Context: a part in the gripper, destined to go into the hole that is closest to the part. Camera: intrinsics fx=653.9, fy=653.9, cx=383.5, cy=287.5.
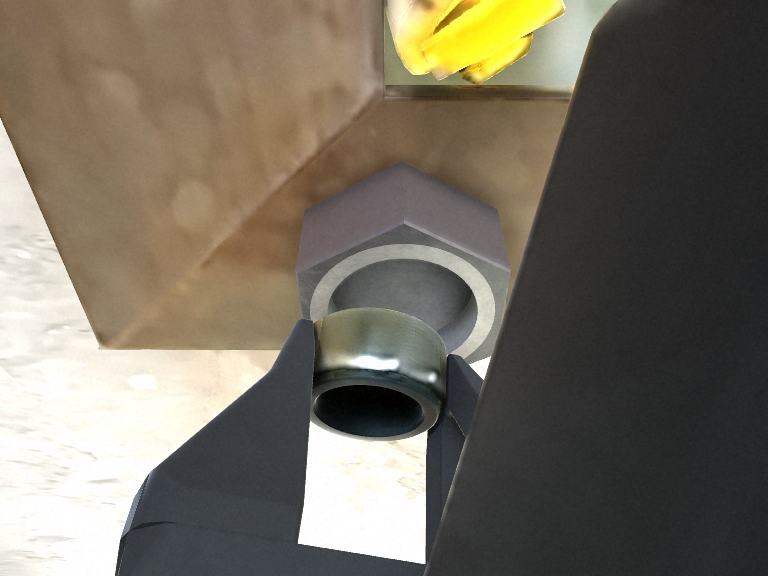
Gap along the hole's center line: 7.2 mm
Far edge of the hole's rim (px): [401, 366]
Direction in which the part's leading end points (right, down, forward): [0.07, -0.79, 0.61]
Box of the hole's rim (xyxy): [327, 258, 477, 366]
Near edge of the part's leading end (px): [372, 305]
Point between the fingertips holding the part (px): [374, 354]
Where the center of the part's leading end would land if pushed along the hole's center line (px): [375, 326]

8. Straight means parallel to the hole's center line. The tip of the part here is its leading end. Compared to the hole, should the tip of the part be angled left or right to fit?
Left.

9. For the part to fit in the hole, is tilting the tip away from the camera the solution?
Yes

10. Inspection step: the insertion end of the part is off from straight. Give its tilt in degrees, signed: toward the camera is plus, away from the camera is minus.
10°
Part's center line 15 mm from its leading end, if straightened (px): [374, 395]

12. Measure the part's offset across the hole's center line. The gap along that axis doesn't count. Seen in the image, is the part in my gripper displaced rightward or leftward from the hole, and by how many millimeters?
Leftward, 6.9 mm
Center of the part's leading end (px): [374, 347]

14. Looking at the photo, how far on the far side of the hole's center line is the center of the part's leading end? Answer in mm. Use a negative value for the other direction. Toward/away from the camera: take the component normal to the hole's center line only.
3.5

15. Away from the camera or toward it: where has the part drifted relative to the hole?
Away from it
